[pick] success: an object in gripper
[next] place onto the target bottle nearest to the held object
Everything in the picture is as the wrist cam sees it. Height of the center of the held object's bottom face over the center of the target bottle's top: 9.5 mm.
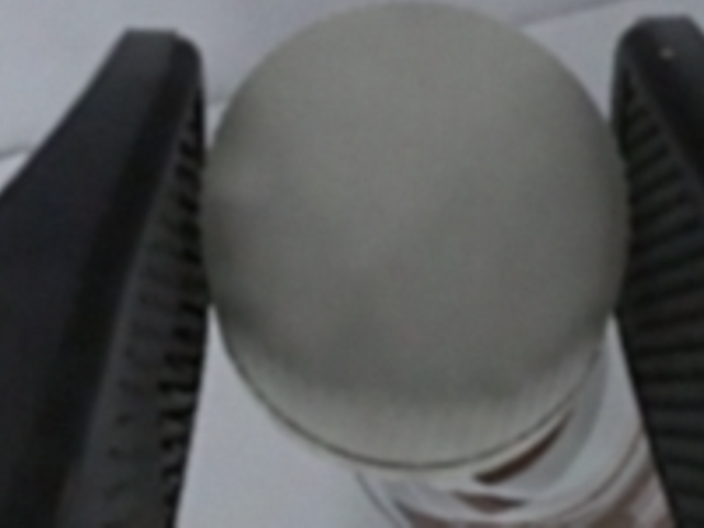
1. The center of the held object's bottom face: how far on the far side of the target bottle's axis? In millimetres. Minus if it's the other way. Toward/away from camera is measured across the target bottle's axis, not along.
+2.5
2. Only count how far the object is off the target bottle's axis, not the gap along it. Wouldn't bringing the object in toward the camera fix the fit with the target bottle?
Yes
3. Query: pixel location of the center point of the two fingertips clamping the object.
(407, 115)
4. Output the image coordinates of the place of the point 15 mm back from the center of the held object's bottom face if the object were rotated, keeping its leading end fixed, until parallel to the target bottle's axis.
(338, 235)
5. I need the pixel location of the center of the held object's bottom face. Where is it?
(409, 266)
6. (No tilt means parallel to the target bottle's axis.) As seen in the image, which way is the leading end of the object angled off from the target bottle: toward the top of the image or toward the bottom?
bottom
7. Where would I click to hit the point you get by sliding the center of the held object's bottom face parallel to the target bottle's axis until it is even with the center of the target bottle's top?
(447, 282)
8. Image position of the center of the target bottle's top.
(458, 346)
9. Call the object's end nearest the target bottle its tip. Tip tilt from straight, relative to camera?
15° away from the camera.
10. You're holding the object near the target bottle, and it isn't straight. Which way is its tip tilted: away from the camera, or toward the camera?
away
